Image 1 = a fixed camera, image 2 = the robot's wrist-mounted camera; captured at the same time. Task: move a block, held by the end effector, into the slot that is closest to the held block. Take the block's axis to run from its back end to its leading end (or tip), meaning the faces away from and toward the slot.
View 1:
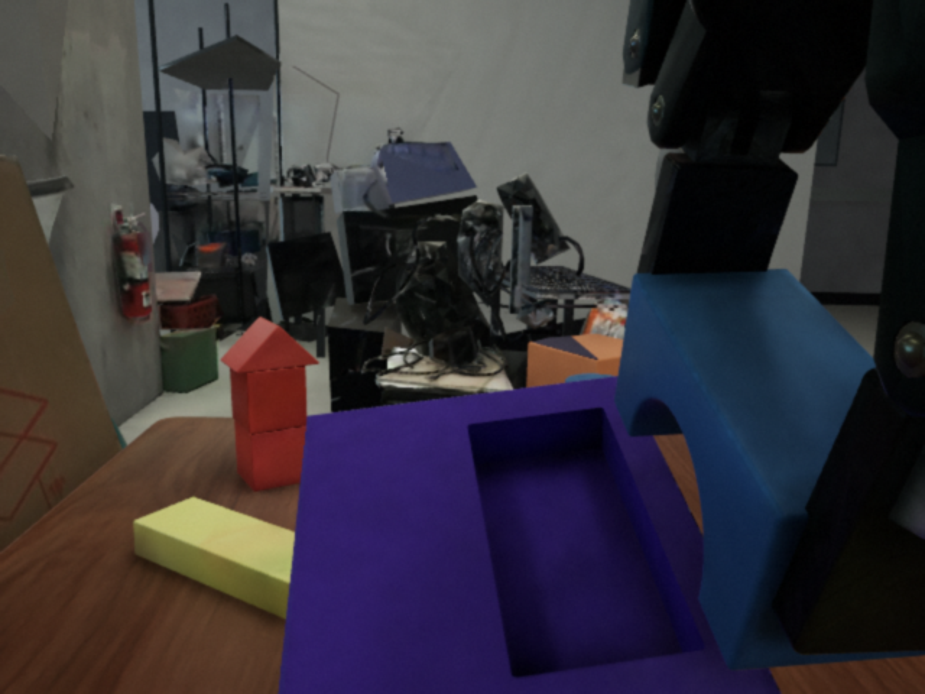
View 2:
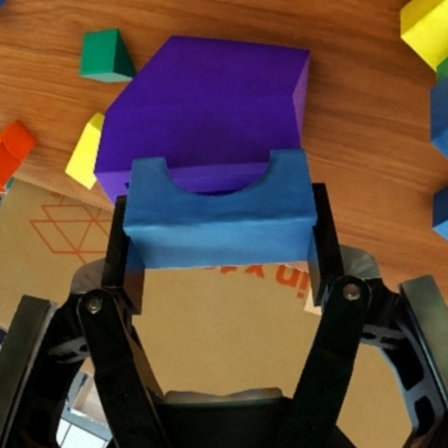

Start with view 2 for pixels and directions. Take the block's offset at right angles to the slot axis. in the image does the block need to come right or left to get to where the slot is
left
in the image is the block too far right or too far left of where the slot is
too far right
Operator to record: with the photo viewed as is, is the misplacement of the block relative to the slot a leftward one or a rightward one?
Rightward
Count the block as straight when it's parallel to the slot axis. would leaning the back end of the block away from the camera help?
yes
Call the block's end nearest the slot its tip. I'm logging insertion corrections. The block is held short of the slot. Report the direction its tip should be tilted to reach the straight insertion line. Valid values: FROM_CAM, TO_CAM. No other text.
TO_CAM
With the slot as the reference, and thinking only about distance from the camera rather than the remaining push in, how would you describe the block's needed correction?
Further from the camera
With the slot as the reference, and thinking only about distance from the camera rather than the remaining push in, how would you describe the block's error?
Closer to the camera than the target
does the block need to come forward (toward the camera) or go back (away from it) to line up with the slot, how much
back, 28.9 mm
